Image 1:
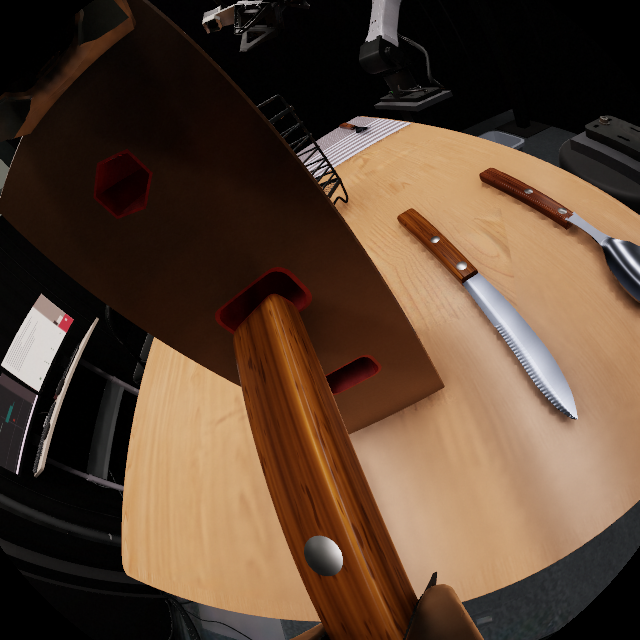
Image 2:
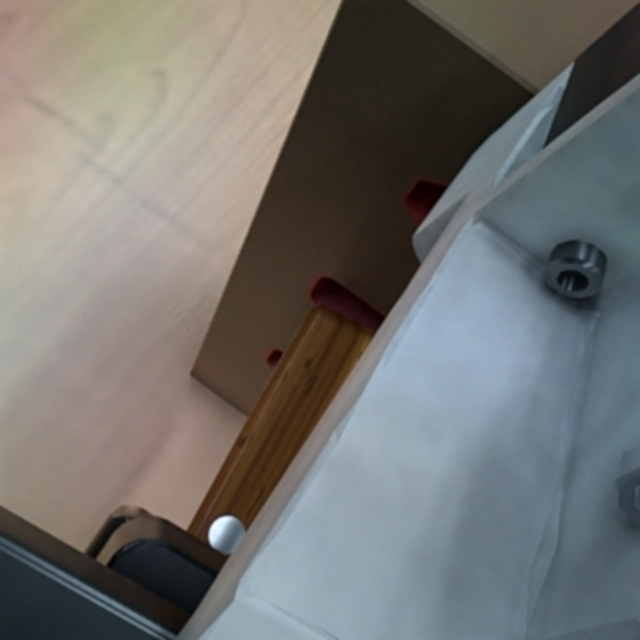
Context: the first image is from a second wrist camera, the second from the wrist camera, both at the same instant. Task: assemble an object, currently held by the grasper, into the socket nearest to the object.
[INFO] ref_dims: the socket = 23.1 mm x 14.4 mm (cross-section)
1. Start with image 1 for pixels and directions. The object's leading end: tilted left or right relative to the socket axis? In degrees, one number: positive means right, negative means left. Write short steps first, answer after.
Leading end at (261, 313)
50 mm back along its center line: (327, 519)
If it were straight, that would be at (281, 529)
The difference has a component of 48.0 px right
At about 6.27 px/mm, that's 48.0 / 6.27 = 7.7 mm
Its rear end leans asin(7.7 / 50) = 9° that way, so its leading end points left
So: -9
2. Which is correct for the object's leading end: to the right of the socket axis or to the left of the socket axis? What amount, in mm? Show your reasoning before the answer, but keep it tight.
Leading end at (261, 313), socket at (262, 308)
Gap along the axis ≈ 2.1 mm
Pushed straight in, it lands at (261, 308)
Its miss has a component of 1.6 px left
Scale that way ≈ 3.78 px/mm
Offset = 1.6 / 3.78 = 0.4 mm
So: Left, 0.4 mm
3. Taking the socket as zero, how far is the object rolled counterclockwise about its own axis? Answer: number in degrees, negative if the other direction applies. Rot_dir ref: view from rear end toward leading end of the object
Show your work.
Across its leading end, its midline runs from (243, 332) to (281, 293)
Matched to the socket, that would run from (240, 330) to (283, 295)
So it's rolled about 7° counterclockwise
So: 7
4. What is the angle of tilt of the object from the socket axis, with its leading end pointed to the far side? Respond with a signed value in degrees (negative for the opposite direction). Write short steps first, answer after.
If it were straight, the object would be seen about 42° from end-on
It's seen about 43° from end-on
Its rear end leans 43 - 42 = 1° to the far side, so its leading end points to the near side
So: -1
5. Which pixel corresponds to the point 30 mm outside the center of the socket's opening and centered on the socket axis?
(269, 411)
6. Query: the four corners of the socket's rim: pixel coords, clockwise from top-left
(213, 316), (278, 265), (313, 300), (250, 342)
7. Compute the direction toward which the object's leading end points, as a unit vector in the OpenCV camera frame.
[-0.33, -0.68, 0.65]
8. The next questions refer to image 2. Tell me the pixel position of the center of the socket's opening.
(354, 314)
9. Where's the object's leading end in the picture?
(349, 319)
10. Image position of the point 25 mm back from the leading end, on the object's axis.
(298, 410)
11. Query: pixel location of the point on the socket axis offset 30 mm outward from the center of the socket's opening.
(285, 412)
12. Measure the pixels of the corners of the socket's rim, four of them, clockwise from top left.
(323, 271), (405, 331), (382, 354), (306, 298)
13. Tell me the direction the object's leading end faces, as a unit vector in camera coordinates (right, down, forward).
[0.46, -0.80, 0.38]
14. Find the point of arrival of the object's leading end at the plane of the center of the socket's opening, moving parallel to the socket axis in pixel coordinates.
(353, 313)
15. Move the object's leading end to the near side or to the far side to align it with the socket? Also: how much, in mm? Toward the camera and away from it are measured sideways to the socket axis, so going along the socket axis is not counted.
Far side, 0.3 mm
